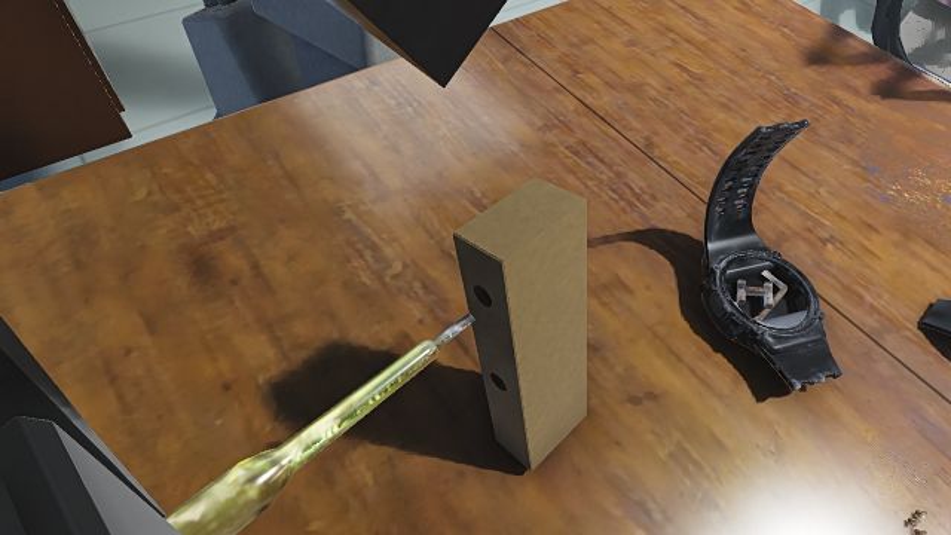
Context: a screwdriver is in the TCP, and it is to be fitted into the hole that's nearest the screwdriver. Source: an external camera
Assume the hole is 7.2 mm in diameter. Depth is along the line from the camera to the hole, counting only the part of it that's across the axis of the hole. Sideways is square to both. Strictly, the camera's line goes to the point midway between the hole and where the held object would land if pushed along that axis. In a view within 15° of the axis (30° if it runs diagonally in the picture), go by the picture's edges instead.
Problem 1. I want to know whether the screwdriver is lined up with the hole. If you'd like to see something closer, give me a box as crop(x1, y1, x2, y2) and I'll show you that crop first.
crop(350, 270, 500, 420)
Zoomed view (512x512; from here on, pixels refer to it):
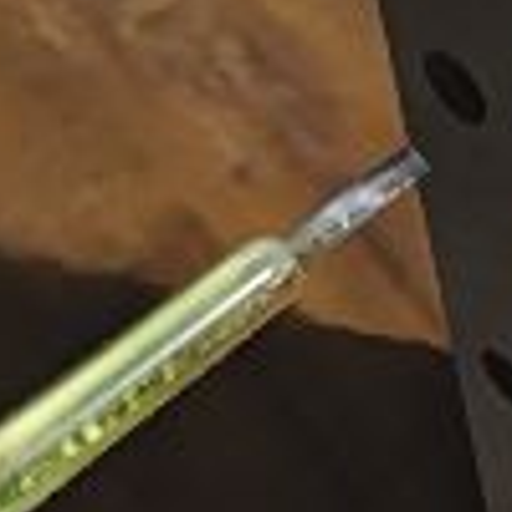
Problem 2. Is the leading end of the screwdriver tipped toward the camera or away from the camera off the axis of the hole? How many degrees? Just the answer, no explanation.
away, 1°
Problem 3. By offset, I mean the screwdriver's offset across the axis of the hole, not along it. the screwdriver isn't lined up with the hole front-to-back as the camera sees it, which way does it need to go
forward, toward the camera
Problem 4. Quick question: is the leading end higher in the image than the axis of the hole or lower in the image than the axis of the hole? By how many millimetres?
lower, 2.6 mm
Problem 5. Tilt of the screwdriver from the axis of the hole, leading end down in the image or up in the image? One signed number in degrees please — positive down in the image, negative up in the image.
1
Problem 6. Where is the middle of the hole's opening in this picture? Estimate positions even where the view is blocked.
(454, 87)
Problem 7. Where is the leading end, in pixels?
(419, 156)
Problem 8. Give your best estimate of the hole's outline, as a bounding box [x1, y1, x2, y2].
[422, 48, 486, 124]
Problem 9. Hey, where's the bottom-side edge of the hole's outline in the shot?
(483, 123)
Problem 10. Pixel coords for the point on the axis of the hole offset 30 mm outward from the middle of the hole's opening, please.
(149, 320)
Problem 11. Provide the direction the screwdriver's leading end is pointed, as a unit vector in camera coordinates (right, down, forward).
[0.73, -0.52, 0.45]
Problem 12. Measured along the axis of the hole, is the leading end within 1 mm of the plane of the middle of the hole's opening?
no
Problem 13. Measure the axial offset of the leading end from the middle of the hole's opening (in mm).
3.2 mm
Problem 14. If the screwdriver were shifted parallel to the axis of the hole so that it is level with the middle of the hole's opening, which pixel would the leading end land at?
(447, 133)
